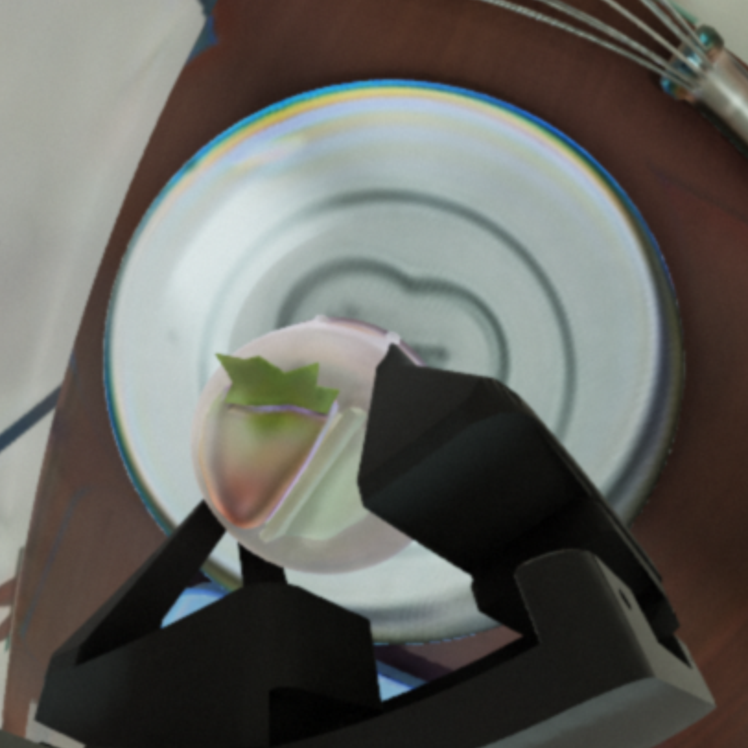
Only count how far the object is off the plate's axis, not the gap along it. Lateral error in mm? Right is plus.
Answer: -11.9 mm
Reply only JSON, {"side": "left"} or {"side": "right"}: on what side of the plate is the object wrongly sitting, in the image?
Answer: {"side": "left"}
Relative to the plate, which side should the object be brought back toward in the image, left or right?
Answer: Right
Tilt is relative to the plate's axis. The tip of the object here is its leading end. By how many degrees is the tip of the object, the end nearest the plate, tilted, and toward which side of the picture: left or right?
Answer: 3° to the right
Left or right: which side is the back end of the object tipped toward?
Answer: Left
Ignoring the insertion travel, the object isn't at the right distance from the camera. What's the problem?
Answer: It's too far from the camera.
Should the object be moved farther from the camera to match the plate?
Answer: No
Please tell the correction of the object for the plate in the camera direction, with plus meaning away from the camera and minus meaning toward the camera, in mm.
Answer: -6.3 mm
